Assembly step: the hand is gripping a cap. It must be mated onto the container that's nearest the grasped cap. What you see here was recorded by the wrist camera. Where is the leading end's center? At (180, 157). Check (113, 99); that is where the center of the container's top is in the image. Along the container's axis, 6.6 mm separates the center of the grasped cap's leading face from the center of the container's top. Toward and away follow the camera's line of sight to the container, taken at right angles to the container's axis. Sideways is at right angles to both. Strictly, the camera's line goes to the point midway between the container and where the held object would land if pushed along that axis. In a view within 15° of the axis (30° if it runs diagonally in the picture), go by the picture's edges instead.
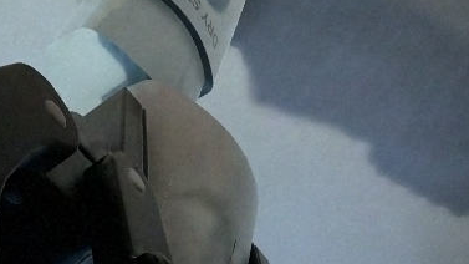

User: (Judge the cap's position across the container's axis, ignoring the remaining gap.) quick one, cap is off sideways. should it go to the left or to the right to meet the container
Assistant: to the left
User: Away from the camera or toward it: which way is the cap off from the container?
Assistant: away
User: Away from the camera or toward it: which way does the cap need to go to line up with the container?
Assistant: toward
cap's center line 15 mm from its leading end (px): (164, 201)
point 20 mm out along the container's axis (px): (83, 152)
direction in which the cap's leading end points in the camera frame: [0.21, -0.53, 0.82]
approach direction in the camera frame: [0.23, -0.53, 0.82]
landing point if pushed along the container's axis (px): (187, 140)
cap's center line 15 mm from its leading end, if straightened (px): (163, 201)
